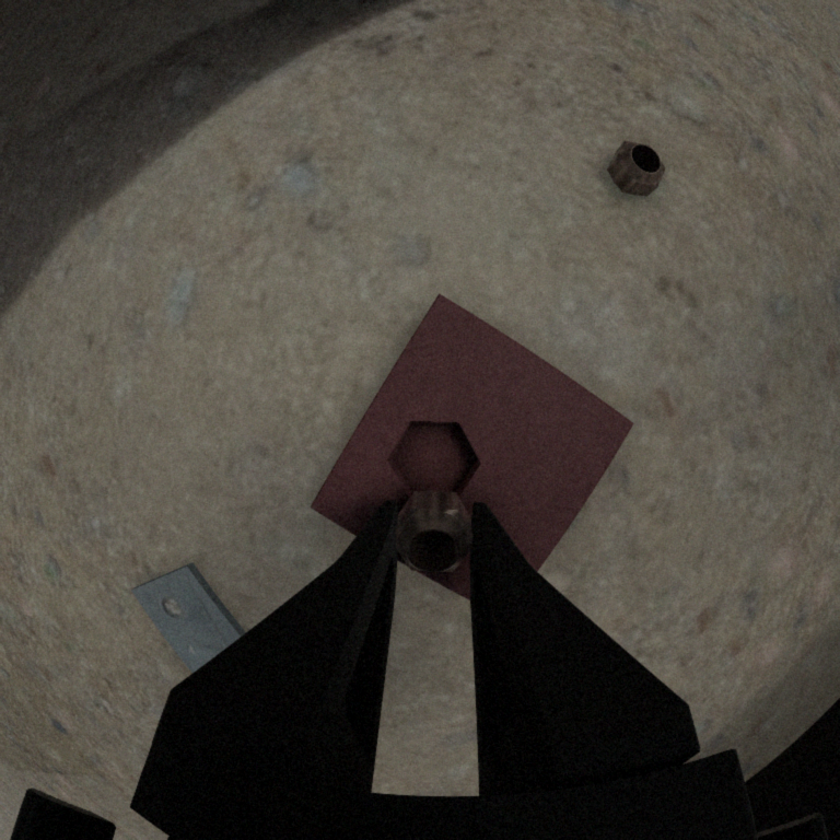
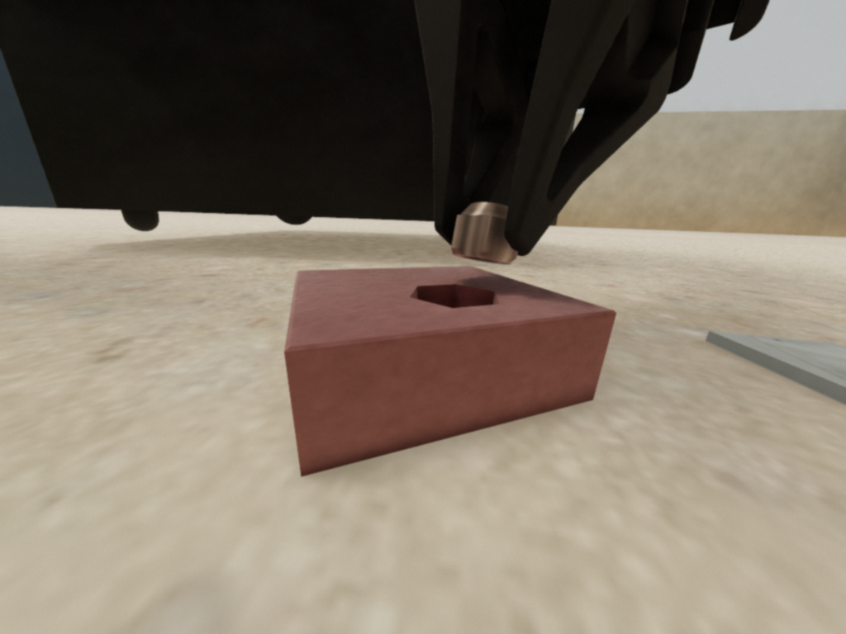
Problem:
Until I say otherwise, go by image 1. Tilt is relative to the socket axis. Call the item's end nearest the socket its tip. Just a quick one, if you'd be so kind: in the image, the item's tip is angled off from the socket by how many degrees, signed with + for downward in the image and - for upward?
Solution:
-12.1°
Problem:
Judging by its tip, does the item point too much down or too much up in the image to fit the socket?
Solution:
up
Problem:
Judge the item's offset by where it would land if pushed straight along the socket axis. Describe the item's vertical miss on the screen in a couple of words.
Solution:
Too far down
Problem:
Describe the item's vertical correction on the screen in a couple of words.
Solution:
Move it up
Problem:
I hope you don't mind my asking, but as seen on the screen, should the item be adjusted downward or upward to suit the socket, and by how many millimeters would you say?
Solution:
Upward, 14.9 mm
